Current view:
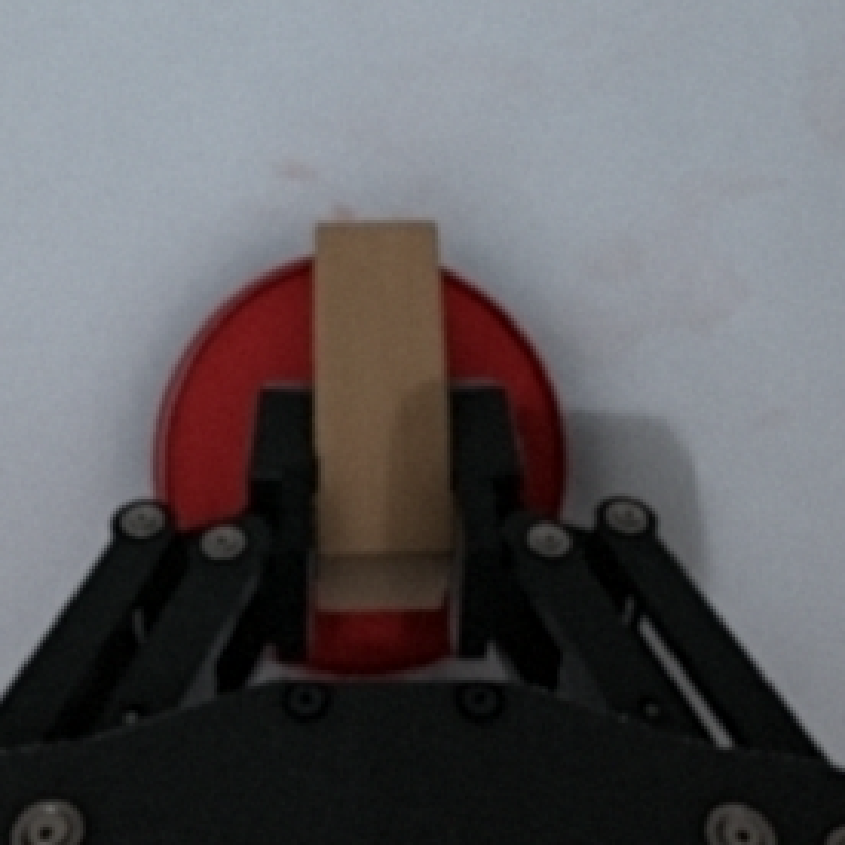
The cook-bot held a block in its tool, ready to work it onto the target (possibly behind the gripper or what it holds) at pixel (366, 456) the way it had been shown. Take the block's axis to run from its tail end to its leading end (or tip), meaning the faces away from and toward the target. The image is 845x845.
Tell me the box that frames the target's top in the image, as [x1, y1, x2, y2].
[156, 250, 567, 678]
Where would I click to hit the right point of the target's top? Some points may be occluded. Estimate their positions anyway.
[569, 456]
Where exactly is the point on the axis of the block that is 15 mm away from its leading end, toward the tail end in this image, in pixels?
[377, 414]
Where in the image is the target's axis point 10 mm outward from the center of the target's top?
[374, 456]
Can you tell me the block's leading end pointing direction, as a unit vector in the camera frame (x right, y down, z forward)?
[-0.03, 0.55, 0.83]
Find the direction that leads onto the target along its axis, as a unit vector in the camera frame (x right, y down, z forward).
[-0.12, 0.25, 0.96]
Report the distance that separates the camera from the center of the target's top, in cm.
20.7 cm
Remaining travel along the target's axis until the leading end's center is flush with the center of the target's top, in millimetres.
Hard to tell when looking along the axis: roughly 0 to 12 mm. A side view would settle it.
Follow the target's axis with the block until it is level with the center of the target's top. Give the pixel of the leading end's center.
[368, 451]
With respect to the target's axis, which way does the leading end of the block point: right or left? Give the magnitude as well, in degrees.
5° right
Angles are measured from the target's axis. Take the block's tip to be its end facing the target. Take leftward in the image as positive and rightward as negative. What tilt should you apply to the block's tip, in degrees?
5°
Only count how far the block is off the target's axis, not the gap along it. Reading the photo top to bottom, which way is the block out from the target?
Toward the top
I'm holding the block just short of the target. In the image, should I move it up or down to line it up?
down
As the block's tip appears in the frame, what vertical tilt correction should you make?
Tip tilted up
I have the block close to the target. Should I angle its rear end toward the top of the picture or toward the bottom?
Bottom
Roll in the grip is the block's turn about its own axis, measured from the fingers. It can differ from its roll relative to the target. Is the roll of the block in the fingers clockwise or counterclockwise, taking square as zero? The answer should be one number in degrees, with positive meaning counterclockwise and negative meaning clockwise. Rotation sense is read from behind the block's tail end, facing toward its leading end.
1
